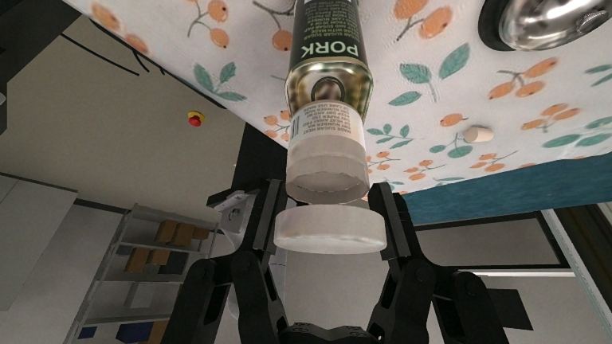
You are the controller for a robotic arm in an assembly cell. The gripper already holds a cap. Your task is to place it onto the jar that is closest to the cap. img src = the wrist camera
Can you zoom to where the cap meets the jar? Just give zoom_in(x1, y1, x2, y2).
zoom_in(270, 140, 440, 310)
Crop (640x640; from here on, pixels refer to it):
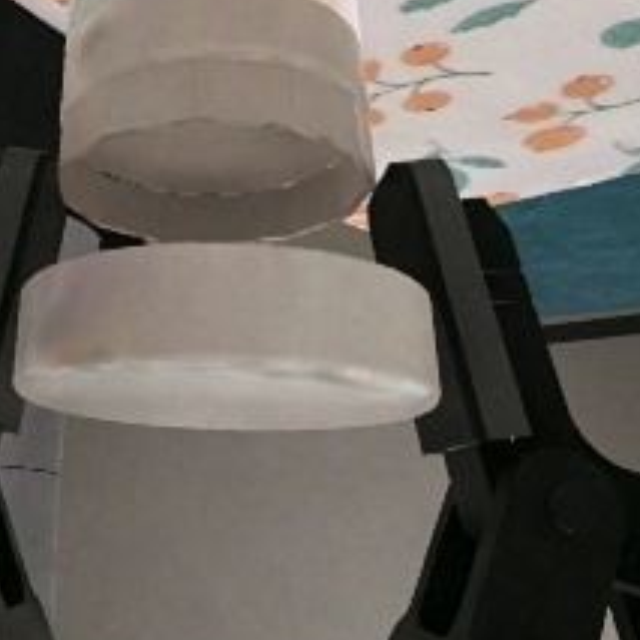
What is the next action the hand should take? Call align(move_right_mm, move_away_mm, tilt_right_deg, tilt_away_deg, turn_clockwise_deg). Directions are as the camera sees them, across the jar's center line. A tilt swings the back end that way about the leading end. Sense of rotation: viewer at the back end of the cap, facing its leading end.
align(-0.7, 3.4, 1, -1, 0)
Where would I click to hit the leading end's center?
(220, 307)
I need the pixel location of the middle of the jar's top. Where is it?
(213, 193)
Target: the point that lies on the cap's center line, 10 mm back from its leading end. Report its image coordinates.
(220, 382)
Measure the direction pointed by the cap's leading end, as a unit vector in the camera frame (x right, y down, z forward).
[0.04, -0.88, 0.47]
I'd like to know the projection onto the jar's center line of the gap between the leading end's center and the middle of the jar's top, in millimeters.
18.6 mm
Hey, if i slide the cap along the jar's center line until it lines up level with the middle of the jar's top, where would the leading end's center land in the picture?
(217, 184)
